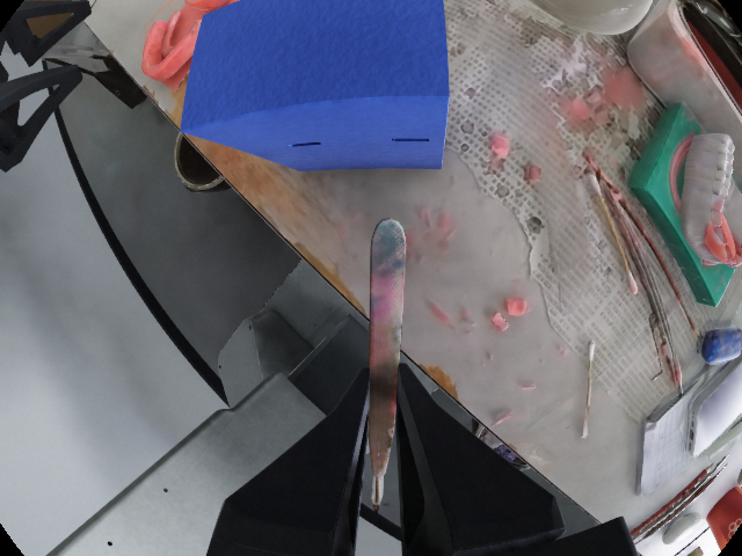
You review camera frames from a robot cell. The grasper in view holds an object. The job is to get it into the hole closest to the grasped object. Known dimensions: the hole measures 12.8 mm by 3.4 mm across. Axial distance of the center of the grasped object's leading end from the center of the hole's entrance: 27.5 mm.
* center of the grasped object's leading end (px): [389, 217]
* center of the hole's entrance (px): [410, 139]
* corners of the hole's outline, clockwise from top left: [391, 138], [429, 138], [429, 141], [392, 141]
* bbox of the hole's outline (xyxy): [391, 138, 429, 141]
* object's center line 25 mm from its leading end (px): [386, 292]
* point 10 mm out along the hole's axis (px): [410, 167]
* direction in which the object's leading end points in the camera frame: [0.03, -0.99, -0.14]
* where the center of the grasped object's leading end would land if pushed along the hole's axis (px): [391, 137]
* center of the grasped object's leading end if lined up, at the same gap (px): [409, 218]
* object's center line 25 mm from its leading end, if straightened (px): [386, 291]

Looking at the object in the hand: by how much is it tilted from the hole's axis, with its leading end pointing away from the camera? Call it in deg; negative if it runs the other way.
+2

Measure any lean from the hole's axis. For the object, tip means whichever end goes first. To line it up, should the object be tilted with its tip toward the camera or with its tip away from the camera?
Tilt it 2° with its tip toward the camera.

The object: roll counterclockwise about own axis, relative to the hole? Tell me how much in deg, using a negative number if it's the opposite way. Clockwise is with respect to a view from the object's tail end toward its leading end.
-7
